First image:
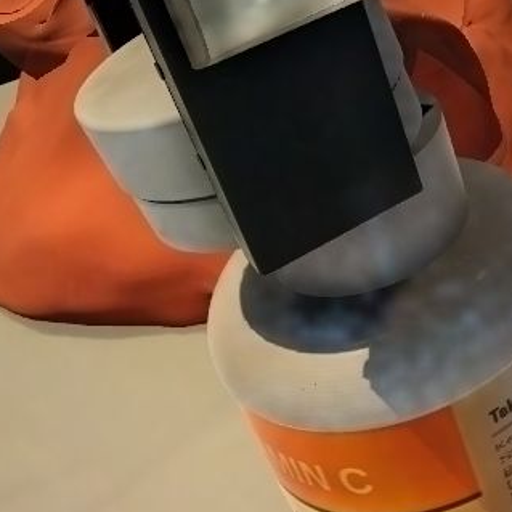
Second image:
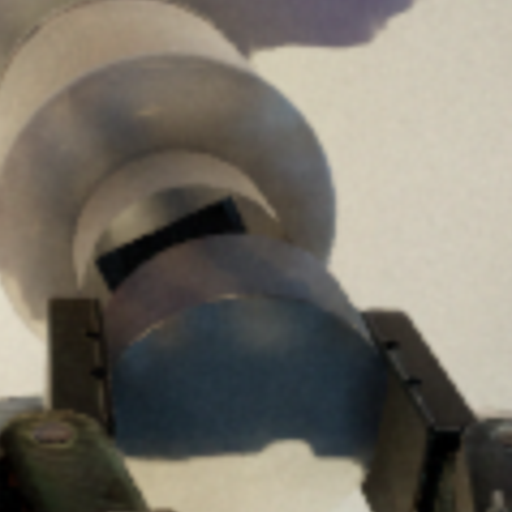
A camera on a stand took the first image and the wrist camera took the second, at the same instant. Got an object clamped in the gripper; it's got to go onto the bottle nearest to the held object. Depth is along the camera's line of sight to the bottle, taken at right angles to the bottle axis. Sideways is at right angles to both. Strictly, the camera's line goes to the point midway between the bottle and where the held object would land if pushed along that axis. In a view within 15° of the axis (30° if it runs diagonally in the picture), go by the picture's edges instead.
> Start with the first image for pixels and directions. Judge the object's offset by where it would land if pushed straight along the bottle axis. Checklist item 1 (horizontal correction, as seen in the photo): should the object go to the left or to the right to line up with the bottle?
Right
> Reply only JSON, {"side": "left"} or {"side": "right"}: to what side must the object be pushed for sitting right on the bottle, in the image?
{"side": "right"}
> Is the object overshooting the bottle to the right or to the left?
left
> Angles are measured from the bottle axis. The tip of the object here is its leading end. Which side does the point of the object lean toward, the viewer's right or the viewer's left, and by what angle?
The viewer's right, 5°
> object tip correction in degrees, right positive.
-5
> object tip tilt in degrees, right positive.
5
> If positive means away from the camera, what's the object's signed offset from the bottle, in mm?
-7.3 mm
